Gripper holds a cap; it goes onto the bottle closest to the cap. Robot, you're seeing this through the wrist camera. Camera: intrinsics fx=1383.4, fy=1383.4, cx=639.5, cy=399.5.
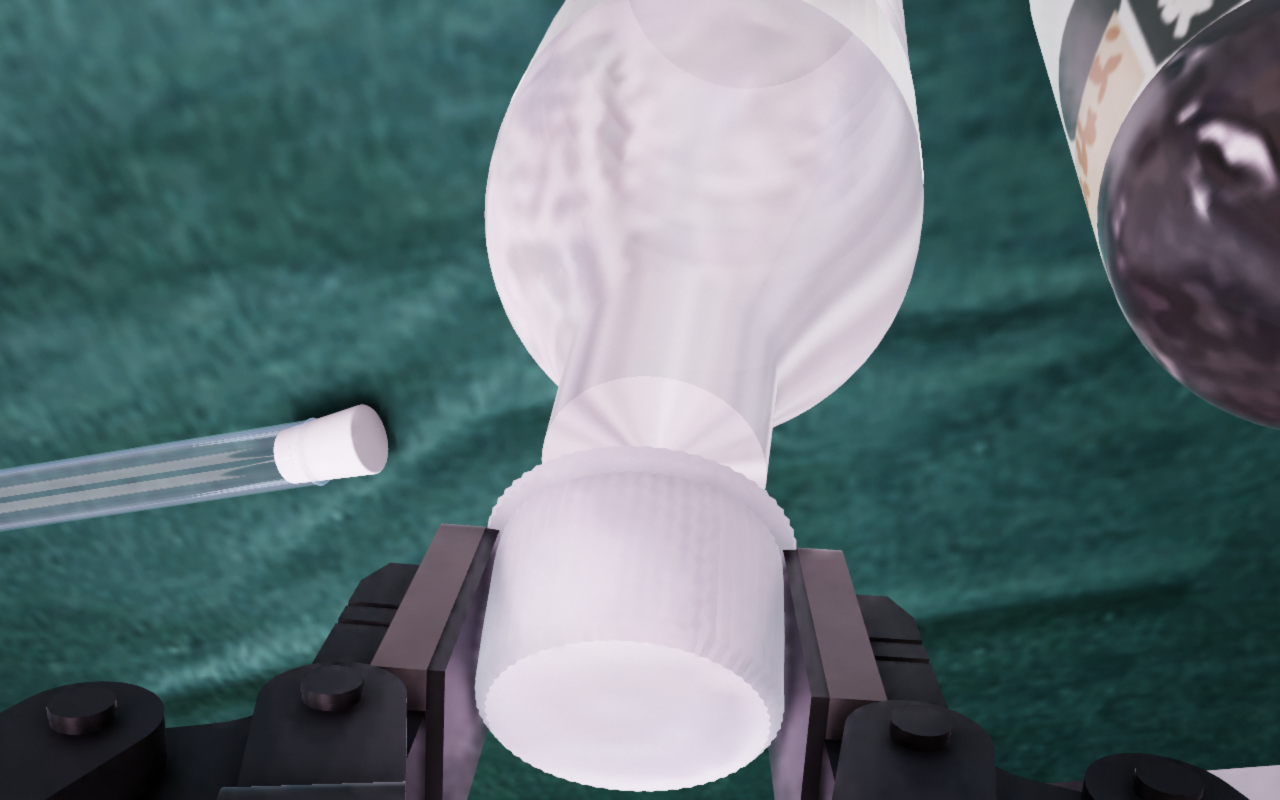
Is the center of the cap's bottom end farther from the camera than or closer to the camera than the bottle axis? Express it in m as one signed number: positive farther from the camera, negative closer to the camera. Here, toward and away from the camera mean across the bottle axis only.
0.0046
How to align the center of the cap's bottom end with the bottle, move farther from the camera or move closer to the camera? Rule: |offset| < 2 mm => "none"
closer
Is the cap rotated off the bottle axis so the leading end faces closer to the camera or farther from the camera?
closer
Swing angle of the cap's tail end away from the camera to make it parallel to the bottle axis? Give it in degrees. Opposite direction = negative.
-11
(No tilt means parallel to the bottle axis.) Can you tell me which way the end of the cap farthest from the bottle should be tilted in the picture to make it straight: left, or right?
Left
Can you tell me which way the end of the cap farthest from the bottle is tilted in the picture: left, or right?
Right
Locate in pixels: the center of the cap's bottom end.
(641, 548)
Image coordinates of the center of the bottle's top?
(653, 472)
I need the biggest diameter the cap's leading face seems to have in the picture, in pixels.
309 px
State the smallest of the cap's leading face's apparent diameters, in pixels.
190 px
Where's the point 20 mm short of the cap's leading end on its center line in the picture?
(628, 704)
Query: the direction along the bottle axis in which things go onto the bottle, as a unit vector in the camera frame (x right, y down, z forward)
[0.12, -0.56, 0.82]
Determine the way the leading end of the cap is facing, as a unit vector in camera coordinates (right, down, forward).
[0.07, -0.72, 0.69]
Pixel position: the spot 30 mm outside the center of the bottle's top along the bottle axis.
(618, 659)
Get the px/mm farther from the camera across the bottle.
6.9
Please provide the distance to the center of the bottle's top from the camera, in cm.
15.9 cm
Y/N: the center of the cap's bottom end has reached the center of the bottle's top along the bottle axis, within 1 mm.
no
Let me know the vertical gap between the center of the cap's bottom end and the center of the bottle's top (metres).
0.0080 m
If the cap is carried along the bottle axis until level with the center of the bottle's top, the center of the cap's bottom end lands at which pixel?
(649, 503)
